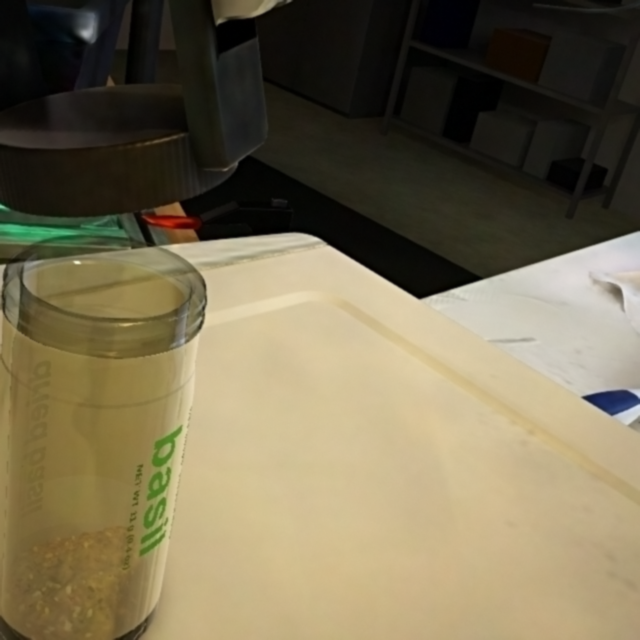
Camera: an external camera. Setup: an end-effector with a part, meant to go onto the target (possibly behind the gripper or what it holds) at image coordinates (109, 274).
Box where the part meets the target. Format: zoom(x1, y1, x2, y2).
zoom(0, 0, 390, 390)
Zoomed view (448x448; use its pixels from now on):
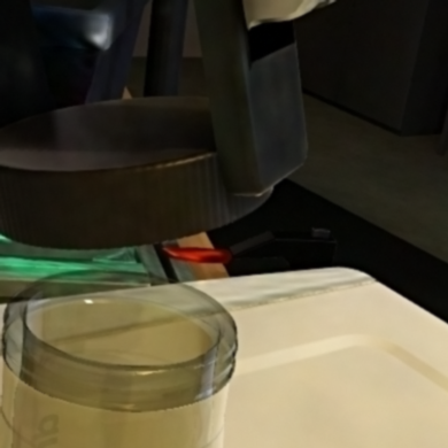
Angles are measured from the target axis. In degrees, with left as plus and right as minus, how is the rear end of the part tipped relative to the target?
+15°
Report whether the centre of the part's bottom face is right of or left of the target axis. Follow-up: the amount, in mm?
0.4 mm left
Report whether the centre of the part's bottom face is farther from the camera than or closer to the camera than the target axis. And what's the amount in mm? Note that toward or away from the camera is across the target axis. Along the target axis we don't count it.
3.3 mm closer
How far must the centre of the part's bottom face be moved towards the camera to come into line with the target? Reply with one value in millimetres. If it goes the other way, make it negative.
-3.3
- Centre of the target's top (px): (125, 315)
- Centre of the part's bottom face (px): (134, 198)
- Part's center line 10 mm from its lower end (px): (125, 145)
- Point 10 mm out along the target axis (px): (129, 269)
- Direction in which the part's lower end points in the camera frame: [0.05, 0.88, 0.48]
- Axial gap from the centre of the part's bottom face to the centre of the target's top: 25.8 mm
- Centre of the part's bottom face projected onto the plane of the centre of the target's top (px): (122, 322)
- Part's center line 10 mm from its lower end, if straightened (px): (139, 146)
